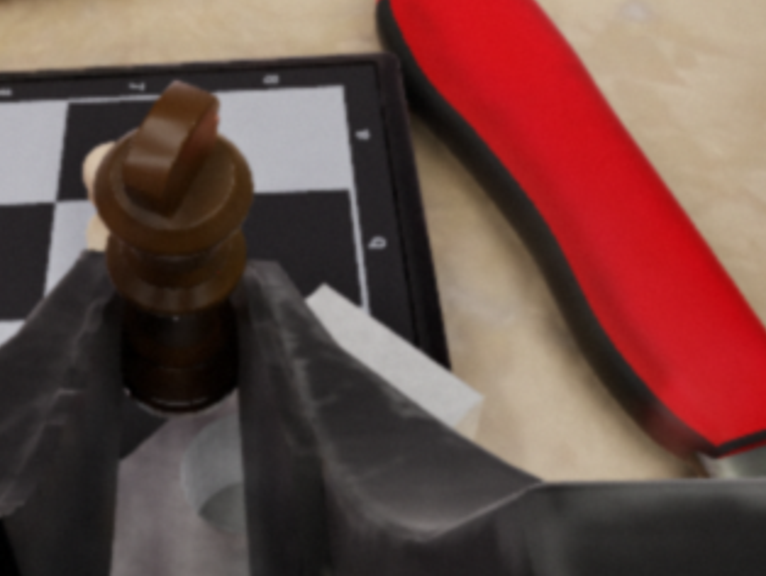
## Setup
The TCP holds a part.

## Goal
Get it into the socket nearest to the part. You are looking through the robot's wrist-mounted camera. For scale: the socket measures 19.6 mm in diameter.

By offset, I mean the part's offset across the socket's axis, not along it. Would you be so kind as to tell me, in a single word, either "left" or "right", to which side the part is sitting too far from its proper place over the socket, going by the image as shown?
left
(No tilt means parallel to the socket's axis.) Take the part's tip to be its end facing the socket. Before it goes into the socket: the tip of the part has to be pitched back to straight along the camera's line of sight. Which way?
Toward the lens
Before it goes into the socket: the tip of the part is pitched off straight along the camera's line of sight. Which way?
Away from the lens
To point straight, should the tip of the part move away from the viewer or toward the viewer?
toward
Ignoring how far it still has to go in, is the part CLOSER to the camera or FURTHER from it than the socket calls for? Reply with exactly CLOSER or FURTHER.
FURTHER
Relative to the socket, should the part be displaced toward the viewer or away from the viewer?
Toward the viewer
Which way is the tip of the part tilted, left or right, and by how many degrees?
Left, 3 degrees
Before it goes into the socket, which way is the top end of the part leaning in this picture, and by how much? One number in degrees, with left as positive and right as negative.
-3°
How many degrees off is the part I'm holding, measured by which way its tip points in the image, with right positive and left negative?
-3°
